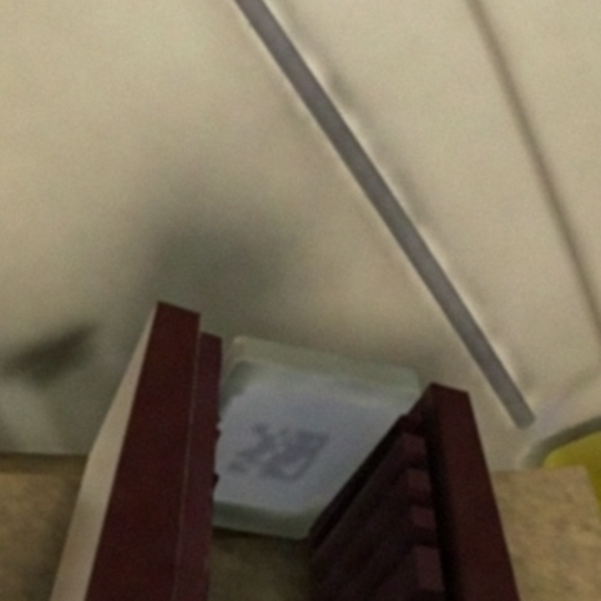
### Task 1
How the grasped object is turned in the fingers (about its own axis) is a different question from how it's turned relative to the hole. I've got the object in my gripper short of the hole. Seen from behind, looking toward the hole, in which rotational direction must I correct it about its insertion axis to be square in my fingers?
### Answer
Clockwise
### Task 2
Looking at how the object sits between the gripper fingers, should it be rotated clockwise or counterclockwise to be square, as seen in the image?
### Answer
Clockwise
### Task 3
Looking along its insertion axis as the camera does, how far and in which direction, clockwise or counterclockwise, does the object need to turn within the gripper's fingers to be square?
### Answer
It needs to turn 6° clockwise in the fingers.
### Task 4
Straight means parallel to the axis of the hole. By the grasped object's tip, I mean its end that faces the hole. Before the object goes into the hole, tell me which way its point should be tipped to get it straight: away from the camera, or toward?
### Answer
Away
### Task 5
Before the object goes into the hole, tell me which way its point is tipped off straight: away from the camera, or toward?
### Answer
Toward
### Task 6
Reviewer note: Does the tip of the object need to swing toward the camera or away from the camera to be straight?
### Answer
The tip needs to swing 5° away from the camera.
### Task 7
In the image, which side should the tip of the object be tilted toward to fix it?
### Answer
Right
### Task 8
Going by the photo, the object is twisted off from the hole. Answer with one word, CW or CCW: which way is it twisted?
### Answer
CW
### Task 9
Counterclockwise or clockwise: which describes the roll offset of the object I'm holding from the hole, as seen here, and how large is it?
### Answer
Clockwise, 4°.
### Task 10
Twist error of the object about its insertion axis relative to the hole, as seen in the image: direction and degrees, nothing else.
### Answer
clockwise 4°
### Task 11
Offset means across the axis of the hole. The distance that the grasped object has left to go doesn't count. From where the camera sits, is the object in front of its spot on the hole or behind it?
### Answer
in front
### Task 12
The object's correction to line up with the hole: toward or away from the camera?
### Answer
Away
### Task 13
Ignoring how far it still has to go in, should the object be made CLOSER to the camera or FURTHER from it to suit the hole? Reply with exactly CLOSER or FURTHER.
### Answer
FURTHER
